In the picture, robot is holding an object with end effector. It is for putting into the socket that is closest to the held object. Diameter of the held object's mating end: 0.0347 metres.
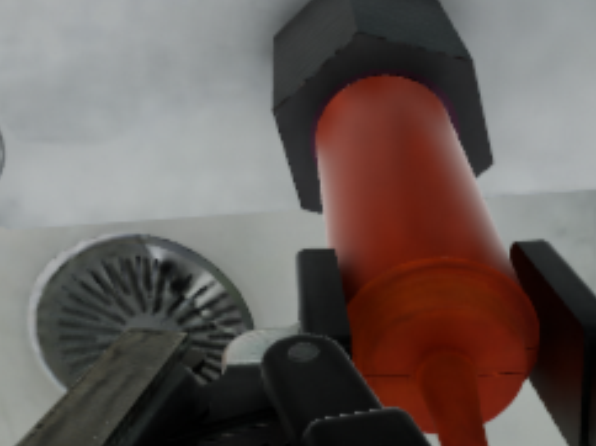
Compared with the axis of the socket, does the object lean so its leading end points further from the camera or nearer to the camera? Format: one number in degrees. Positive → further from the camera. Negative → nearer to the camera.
0
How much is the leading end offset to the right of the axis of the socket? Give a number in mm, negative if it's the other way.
0
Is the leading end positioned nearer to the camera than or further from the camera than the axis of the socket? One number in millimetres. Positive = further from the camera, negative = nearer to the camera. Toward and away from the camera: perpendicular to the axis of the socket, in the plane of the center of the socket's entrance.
-4
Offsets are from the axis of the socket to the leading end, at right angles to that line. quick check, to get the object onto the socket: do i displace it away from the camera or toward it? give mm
away from the camera, 4 mm
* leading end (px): [382, 136]
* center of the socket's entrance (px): [384, 138]
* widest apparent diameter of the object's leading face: 136 px
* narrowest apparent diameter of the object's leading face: 121 px
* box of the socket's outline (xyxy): [315, 74, 453, 199]
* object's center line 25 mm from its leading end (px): [394, 182]
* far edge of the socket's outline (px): [399, 196]
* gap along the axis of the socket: 7 mm
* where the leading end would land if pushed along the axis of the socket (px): [379, 125]
